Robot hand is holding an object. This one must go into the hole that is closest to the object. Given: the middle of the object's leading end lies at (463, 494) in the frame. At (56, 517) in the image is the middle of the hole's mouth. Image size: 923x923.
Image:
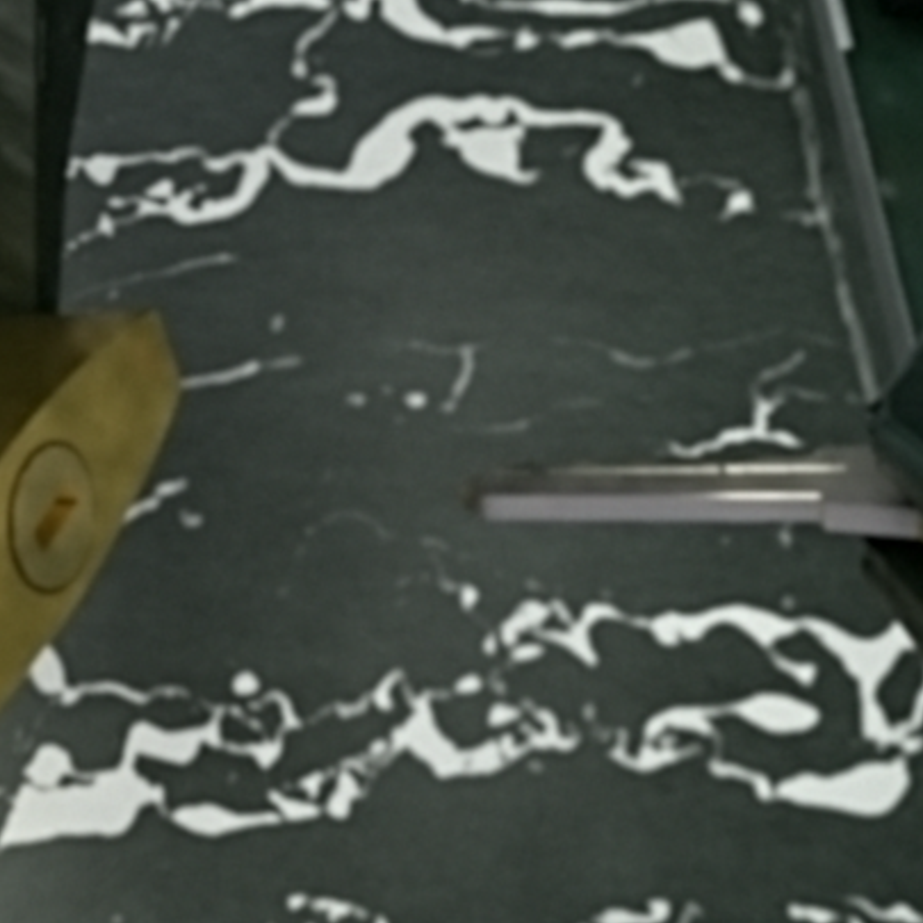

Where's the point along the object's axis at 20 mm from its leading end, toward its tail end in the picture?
(804, 491)

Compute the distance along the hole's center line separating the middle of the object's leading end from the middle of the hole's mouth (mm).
30 mm

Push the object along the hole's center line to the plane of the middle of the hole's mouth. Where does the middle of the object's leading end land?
(88, 480)

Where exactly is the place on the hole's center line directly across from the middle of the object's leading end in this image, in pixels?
(445, 538)

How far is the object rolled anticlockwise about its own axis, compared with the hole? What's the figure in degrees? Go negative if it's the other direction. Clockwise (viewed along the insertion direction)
-11

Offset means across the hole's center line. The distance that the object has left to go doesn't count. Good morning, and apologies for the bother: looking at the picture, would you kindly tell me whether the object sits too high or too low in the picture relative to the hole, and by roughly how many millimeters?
Too high, by 3 mm

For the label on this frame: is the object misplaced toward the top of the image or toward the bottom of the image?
Top

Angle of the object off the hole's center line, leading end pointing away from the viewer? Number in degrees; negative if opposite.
-1

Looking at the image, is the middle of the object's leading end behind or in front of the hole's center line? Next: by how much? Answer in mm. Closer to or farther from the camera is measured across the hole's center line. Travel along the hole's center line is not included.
Behind, 4 mm

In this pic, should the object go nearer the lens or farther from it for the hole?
Nearer

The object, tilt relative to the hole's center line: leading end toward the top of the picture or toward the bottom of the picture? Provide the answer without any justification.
Down

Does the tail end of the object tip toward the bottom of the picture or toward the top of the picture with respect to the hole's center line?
Up
